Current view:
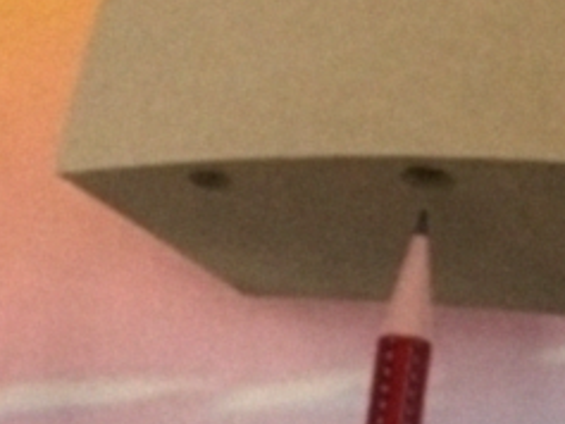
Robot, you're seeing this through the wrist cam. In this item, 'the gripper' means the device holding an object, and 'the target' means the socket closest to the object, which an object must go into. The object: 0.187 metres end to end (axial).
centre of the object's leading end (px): [424, 210]
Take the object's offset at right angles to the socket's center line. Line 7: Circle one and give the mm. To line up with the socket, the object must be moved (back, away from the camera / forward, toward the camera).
Forward, toward the camera, 7.3 mm
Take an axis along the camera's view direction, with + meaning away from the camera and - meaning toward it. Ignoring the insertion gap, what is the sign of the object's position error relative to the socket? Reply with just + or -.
+
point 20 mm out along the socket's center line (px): [405, 321]
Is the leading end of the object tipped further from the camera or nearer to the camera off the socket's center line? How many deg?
nearer, 1°
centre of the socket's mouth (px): [427, 178]
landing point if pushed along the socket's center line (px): [426, 199]
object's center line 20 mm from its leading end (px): [404, 348]
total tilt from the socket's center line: 1°
